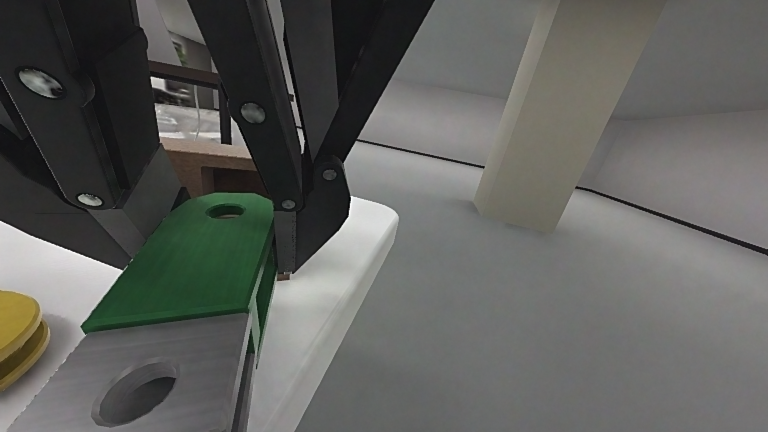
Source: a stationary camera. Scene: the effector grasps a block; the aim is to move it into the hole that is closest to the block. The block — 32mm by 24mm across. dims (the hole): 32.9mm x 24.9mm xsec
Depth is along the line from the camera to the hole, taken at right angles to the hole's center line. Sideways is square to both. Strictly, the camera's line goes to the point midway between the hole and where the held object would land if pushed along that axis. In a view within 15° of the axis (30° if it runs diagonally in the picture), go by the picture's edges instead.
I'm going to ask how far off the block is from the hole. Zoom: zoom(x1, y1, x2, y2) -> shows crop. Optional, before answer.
zoom(40, 22, 450, 432)
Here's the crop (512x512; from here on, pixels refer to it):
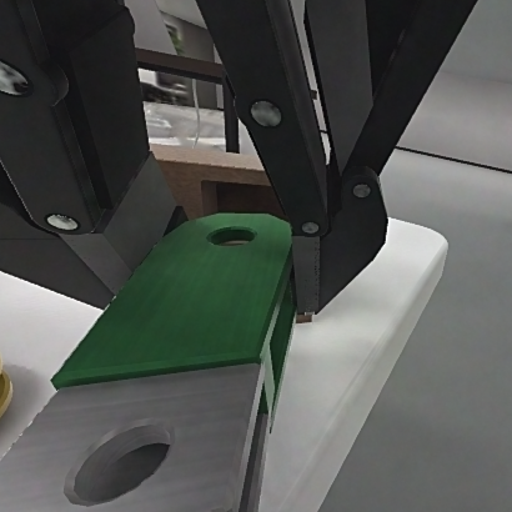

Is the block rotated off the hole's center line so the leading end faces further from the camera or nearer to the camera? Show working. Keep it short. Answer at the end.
If it were straight, the block would be seen about 25° from end-on
It's seen about 31° from end-on
Its tail end leans 31 - 25 = 6° further from the camera, so its leading end points nearer to the camera
Final answer: Nearer

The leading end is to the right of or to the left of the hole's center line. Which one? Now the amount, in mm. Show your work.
Leading end at [249, 245], hole at [253, 214]
Gap along the axis ≈ 24.5 mm
Pushed straight in, it lands at [256, 220]
Its miss has a component of 4.5 px to the right
Scale that way ≈ 2.88 px/mm
Offset = 4.5 / 2.88 = 1.6 mm
Final answer: Right, 1.6 mm

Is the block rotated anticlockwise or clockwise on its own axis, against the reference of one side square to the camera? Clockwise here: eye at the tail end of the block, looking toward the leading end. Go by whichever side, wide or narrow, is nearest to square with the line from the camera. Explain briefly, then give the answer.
Across its leading end, its midline runs from [220, 245] to [278, 245]
Square to the camera, that would run from [220, 236] to [276, 253]
So it's rolled about 23° anticlockwise
Final answer: Anticlockwise

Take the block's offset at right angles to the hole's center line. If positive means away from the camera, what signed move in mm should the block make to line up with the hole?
-2.2 mm

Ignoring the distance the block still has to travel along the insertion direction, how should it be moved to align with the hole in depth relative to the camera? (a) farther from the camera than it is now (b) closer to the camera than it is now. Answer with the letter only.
b

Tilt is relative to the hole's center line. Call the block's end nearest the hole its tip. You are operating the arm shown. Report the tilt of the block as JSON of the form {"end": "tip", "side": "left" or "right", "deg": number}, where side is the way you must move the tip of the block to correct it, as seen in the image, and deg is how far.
{"end": "tip", "side": "left", "deg": 3}

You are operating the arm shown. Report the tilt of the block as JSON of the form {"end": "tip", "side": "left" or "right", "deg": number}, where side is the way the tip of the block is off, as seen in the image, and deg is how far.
{"end": "tip", "side": "right", "deg": 3}

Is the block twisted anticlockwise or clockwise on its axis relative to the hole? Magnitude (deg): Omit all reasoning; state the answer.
Anticlockwise, 4 degrees

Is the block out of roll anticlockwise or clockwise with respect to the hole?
Anticlockwise
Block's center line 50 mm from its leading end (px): [198, 369]
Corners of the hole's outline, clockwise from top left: [200, 179], [299, 188], [297, 243], [205, 242]
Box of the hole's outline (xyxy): [200, 179, 299, 243]
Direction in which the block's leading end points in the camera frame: [-0.30, -0.48, 0.83]
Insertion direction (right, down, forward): [-0.39, -0.40, 0.83]
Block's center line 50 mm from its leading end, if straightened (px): [221, 349]
